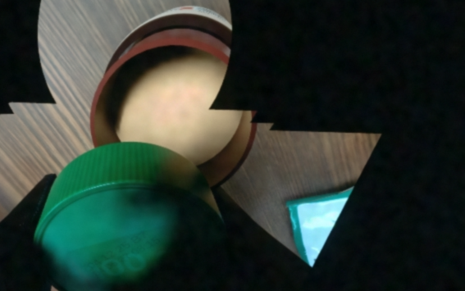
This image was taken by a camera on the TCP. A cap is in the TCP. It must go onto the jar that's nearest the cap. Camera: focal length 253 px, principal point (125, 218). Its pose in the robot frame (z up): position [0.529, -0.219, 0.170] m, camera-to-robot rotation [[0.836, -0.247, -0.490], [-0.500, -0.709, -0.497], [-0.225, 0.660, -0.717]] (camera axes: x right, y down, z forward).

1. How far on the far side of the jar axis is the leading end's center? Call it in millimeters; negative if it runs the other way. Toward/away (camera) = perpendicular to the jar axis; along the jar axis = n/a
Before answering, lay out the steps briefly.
Leading end at (130, 218), jar at (167, 136)
Gap along the axis ≈ 12.6 mm
Pushed straight on, it lands at (135, 200)
Its miss has a component of 69.0 px farther from the camera
Scale that way ≈ 2.09 px/mm
Offset = 69.0 / 2.09 = 33.0 mm
Answer: +33.0

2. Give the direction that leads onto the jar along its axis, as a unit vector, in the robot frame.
[0.00, 0.00, -1.00]

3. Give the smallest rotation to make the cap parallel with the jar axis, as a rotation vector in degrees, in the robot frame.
[-5, -12, 0]

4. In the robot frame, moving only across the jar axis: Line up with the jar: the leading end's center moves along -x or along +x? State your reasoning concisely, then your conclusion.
Move right ≈ 4.8 mm, along [0.75, -0.66, 0.00]
Move farther from the camera ≈ -33.0 mm, along [-0.66, -0.75, 0.00]
x: 4.8 × 0.75 + -33.0 × -0.66 = 25.4 mm
Answer: +x

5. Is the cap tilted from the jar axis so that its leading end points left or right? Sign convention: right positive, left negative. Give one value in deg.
-12

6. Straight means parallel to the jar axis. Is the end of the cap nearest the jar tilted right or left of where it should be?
left

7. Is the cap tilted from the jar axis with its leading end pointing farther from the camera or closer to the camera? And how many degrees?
farther, 4°

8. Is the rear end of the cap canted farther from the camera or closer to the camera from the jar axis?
closer

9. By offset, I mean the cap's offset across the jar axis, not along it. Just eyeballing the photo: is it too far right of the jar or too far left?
It's too far left.
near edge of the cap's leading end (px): (149, 142)
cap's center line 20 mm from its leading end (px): (130, 254)
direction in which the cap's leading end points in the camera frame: [0.01, -0.65, 0.76]
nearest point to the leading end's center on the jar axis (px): (163, 152)
